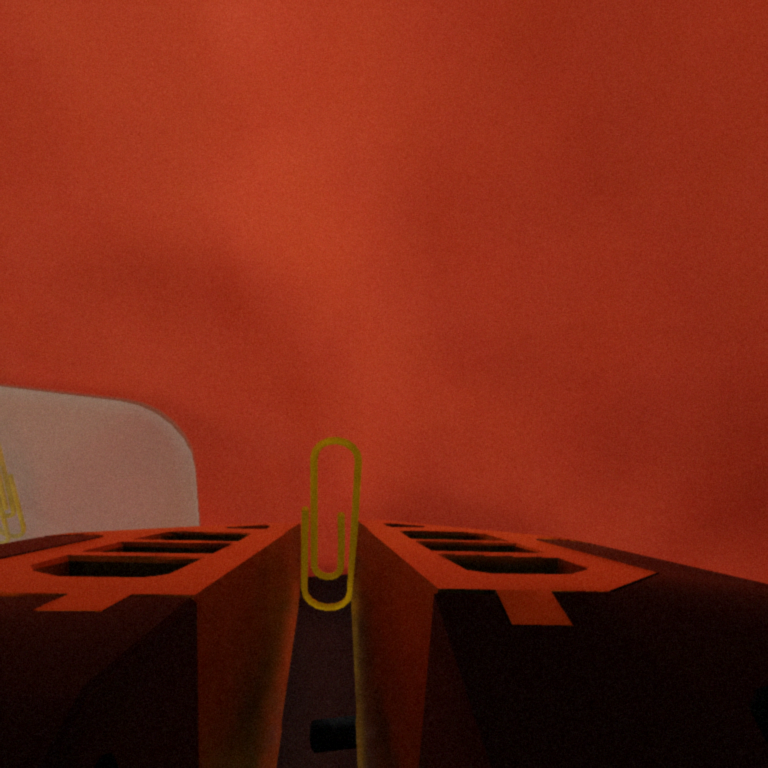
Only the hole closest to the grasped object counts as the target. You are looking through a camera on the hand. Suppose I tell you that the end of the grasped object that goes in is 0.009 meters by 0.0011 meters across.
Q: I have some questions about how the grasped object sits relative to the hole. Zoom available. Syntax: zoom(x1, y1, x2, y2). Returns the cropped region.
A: zoom(100, 318, 550, 768)
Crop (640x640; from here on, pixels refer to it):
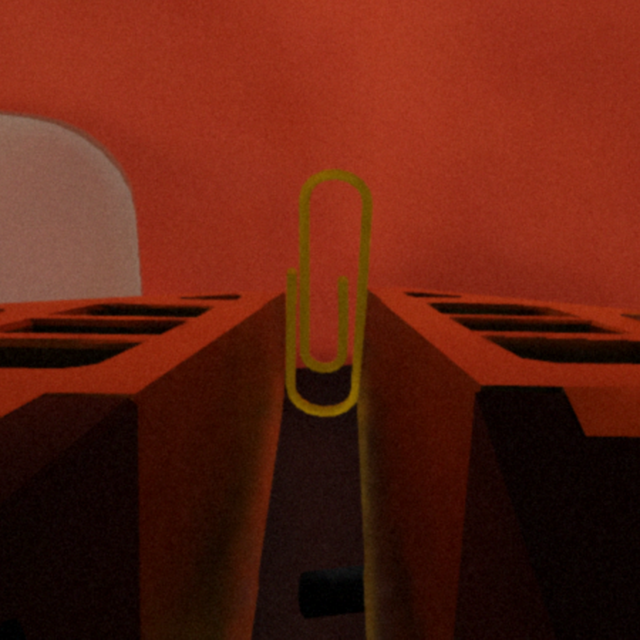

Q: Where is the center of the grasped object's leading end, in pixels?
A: (322, 414)

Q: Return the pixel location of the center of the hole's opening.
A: (349, 589)

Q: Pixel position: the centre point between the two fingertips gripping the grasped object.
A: (326, 350)

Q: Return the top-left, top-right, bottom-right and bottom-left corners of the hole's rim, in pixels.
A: (296, 572), (396, 561), (402, 607), (298, 619)

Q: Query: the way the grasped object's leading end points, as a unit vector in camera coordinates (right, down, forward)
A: [-0.06, 0.90, 0.44]

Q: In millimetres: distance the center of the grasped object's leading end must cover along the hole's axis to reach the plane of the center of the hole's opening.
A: 34.4 mm

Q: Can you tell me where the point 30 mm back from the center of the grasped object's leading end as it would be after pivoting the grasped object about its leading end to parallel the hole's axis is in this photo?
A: (330, 211)

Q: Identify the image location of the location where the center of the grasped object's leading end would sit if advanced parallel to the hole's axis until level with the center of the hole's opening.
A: (315, 586)

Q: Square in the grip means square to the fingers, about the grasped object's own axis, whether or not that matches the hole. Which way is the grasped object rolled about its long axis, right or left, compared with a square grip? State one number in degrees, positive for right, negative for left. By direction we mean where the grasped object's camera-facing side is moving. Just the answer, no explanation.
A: -5

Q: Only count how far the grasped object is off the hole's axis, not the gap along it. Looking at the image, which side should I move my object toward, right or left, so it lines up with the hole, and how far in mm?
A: Right, 4.8 mm

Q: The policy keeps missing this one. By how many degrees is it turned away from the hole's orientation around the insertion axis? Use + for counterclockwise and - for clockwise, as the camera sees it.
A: -11°

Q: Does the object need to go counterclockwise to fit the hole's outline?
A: Yes

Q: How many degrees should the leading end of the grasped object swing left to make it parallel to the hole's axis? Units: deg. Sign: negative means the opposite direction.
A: 1

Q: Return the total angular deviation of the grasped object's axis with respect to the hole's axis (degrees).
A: 1 degree
